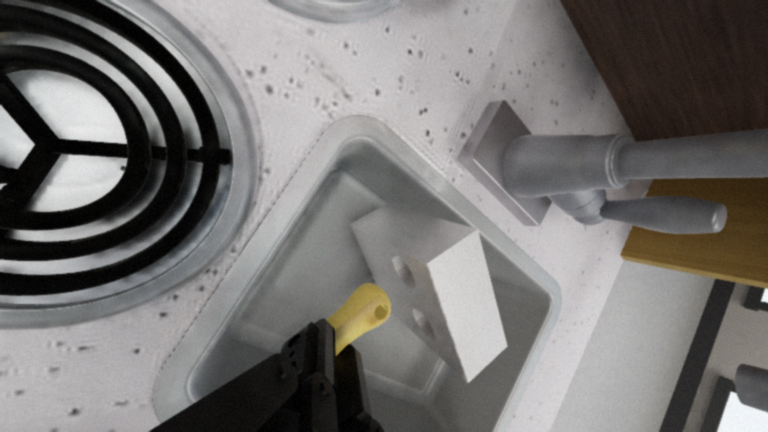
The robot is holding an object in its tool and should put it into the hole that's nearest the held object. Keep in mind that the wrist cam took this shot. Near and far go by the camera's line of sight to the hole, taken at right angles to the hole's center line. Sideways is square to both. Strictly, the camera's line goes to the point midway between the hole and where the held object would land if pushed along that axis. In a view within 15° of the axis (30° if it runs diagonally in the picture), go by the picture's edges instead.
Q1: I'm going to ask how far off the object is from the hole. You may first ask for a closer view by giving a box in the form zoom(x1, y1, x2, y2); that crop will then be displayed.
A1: zoom(310, 190, 470, 350)
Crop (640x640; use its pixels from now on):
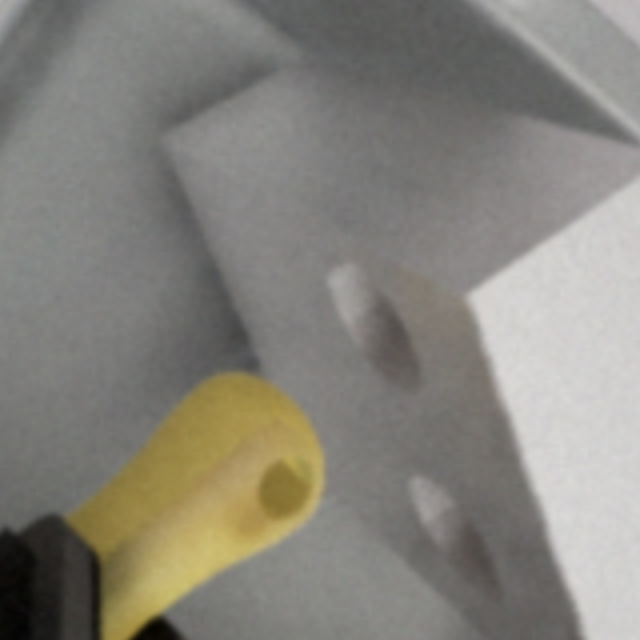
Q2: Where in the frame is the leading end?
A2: [300, 410]
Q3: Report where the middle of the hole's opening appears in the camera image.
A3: [372, 324]
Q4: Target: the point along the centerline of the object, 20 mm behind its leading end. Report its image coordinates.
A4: [182, 508]
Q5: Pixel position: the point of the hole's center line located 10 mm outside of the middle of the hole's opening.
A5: [319, 359]
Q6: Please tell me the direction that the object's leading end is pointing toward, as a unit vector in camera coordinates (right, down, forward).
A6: [0.77, -0.56, 0.30]
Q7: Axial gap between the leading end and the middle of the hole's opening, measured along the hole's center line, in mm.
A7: 19.6 mm
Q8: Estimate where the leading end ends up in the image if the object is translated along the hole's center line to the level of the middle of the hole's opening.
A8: [412, 334]
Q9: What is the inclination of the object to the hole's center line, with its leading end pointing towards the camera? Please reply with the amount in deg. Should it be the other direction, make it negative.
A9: 5
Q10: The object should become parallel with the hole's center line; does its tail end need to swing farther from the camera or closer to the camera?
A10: closer
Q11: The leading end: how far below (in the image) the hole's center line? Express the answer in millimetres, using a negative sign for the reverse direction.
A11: 4.4
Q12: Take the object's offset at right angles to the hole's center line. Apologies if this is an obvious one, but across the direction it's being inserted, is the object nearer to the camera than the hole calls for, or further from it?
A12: nearer
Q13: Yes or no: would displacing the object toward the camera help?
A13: No
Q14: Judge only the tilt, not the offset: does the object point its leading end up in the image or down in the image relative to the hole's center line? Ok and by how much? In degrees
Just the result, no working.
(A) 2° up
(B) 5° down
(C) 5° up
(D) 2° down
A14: C
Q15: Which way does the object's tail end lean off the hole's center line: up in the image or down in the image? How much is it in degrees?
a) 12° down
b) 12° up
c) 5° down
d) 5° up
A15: c
